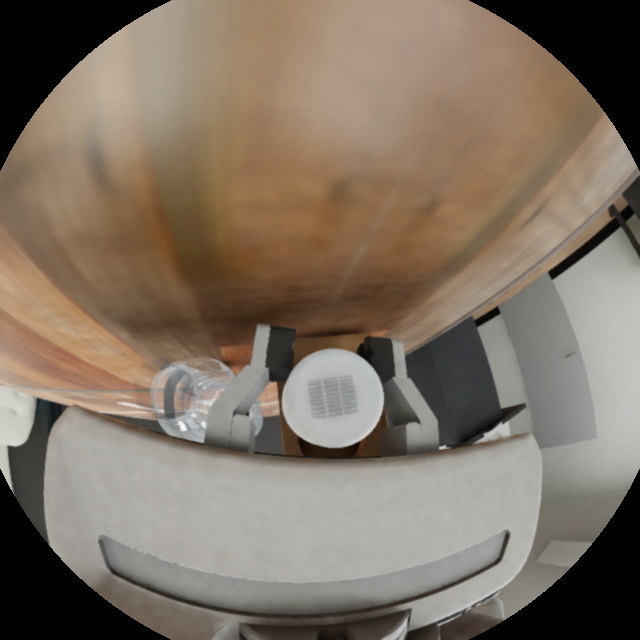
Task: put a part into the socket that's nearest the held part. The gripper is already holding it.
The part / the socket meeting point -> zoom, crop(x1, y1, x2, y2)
crop(210, 280, 420, 490)
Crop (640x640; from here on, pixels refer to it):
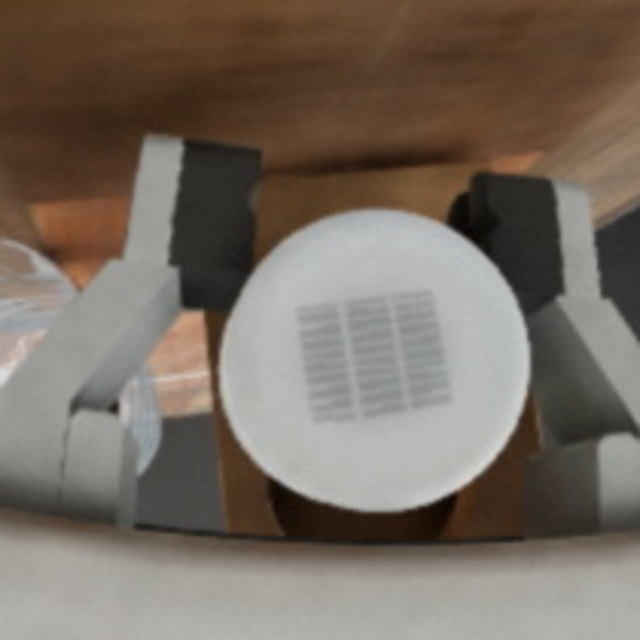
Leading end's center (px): [353, 371]
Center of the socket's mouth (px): [374, 485]
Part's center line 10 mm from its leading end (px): [370, 363]
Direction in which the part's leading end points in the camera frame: [-0.17, 0.41, 0.90]
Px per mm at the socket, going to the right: 5.9
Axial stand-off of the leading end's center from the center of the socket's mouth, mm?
Can't tell exactly from nearly end-on: probably 27 to 41 mm. A side view would help.
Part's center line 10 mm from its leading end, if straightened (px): [364, 364]
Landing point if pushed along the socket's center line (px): [328, 386]
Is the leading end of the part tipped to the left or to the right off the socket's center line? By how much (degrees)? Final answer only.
Left, 4.0°
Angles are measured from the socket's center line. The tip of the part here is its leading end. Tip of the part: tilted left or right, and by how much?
Left by 4.0°
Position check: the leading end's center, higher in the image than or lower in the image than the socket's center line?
Higher
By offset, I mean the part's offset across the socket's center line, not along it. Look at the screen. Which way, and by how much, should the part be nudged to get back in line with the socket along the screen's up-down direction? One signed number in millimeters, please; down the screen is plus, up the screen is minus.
+17.3 mm
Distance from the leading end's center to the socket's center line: 18.9 mm
